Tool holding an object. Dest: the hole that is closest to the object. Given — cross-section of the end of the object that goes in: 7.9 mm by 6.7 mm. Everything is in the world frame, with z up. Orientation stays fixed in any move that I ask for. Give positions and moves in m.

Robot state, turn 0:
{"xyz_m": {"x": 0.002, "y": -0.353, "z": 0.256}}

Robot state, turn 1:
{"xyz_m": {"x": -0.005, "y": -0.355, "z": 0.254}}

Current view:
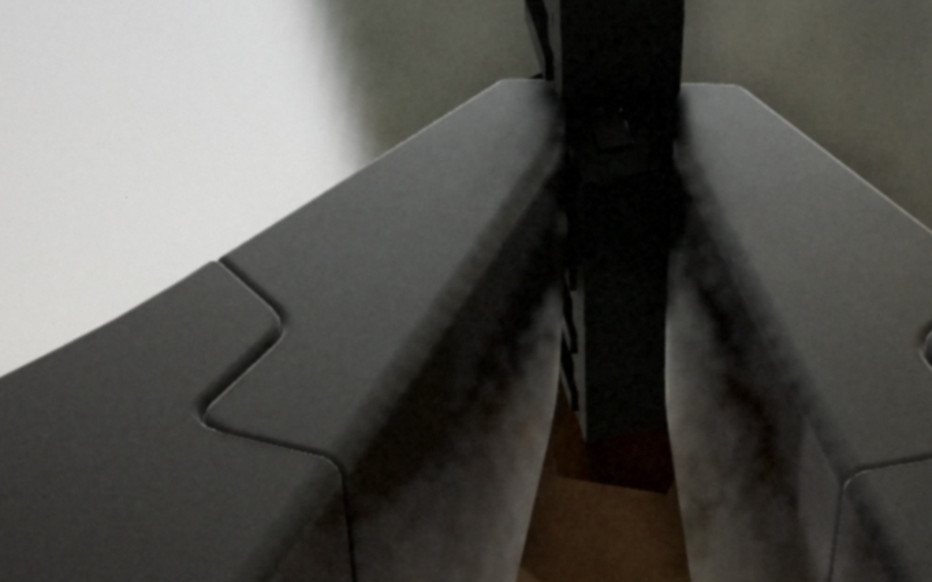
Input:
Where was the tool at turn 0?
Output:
{"x": 0.002, "y": -0.353, "z": 0.256}
